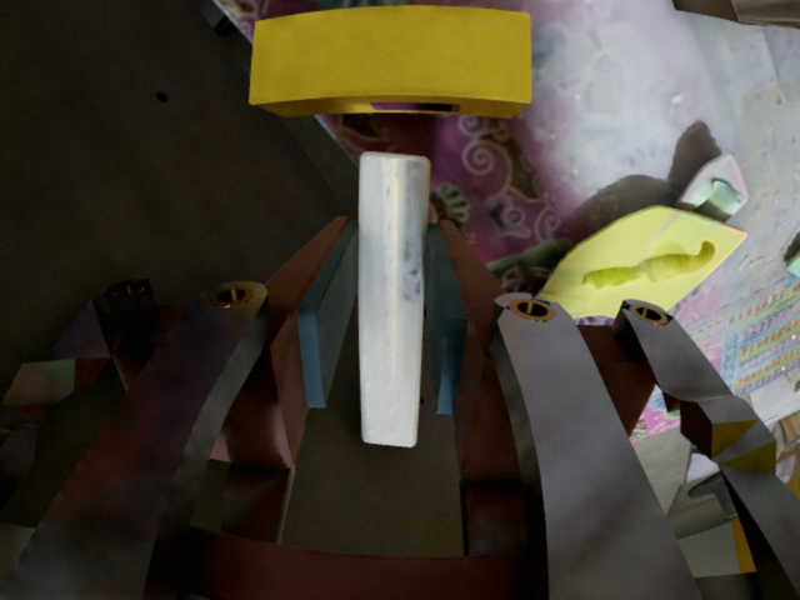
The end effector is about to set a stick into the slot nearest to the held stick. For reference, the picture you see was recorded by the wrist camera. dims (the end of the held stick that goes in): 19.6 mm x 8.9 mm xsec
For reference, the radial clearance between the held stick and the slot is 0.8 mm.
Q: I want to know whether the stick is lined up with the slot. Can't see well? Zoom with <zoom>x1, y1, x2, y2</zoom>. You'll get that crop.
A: <zoom>240, 0, 630, 390</zoom>
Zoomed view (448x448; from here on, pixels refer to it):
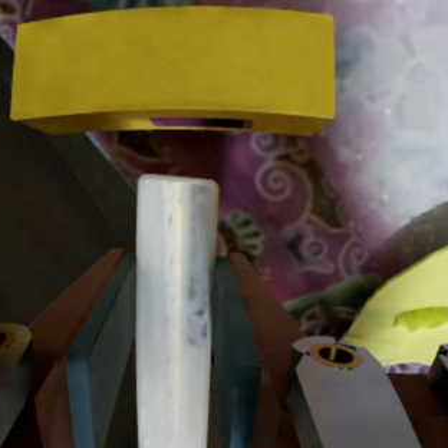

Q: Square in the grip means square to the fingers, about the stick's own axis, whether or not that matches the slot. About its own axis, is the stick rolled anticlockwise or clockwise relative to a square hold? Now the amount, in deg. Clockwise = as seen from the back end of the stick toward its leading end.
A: Anticlockwise, 1°

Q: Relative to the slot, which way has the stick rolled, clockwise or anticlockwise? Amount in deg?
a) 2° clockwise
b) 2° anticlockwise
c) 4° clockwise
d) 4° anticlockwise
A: c

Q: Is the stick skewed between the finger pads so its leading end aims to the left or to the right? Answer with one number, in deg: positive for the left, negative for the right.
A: 0

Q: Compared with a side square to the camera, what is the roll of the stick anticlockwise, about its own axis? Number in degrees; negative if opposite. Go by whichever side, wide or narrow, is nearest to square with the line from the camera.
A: 3
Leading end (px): x=177, y=175
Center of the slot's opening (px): x=201, y=122
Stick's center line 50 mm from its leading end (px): x=171, y=366
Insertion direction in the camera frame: [0.03, -0.95, -0.31]
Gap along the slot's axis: 14.7 mm
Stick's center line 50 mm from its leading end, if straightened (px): x=172, y=366
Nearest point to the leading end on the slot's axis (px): x=200, y=177
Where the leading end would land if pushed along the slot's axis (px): x=179, y=118
